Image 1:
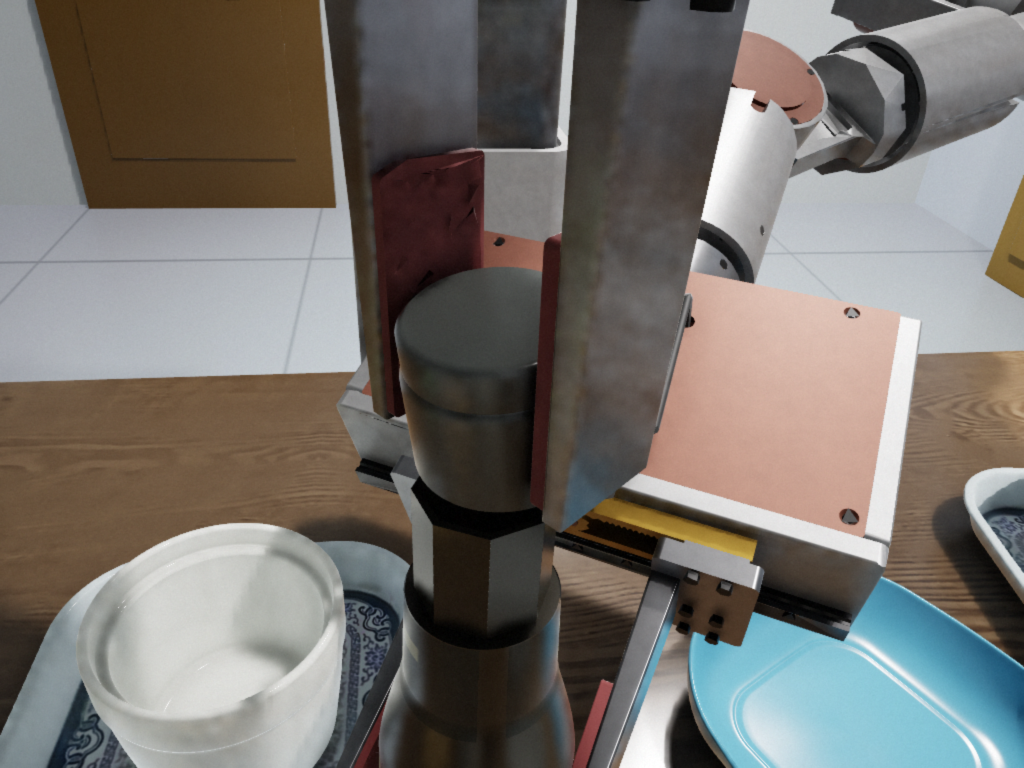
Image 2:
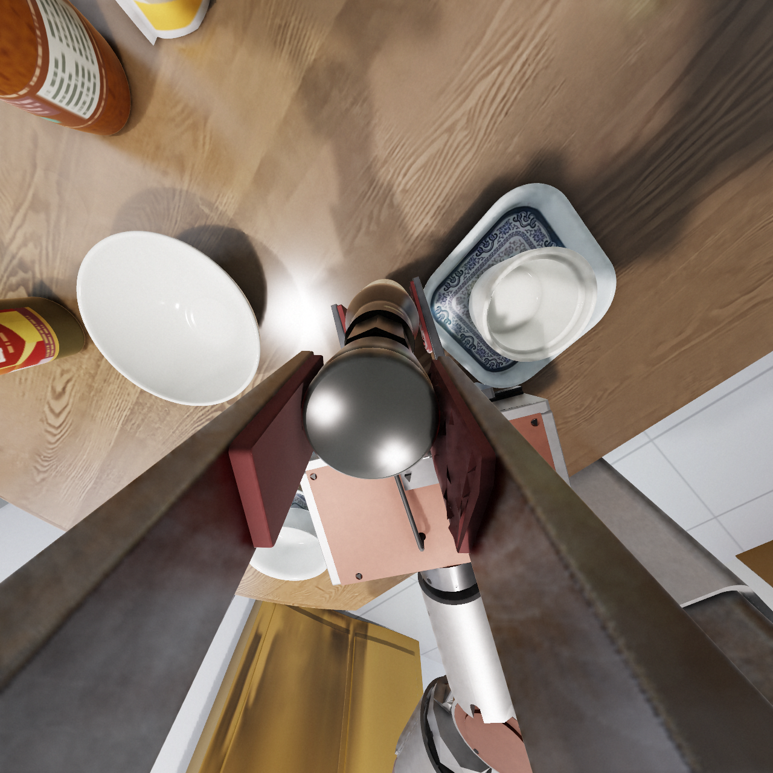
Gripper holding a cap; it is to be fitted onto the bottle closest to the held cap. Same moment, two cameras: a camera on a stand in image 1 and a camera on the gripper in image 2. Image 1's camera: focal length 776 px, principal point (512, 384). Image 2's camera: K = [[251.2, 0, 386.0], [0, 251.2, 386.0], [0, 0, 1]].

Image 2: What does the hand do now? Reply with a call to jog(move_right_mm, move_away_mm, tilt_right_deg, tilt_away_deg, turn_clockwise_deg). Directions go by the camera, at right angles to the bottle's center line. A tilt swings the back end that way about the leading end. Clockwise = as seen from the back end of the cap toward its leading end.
jog(-0.3, -4.3, 0, 8, 0)
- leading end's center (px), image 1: (504, 444)
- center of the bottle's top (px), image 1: (485, 487)
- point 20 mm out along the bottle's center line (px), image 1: (488, 390)
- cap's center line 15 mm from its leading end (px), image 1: (498, 375)
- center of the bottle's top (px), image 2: (376, 365)
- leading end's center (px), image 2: (375, 386)
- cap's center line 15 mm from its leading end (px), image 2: (373, 403)
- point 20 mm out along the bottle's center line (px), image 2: (373, 392)
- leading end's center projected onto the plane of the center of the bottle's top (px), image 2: (376, 377)
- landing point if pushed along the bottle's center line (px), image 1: (503, 476)
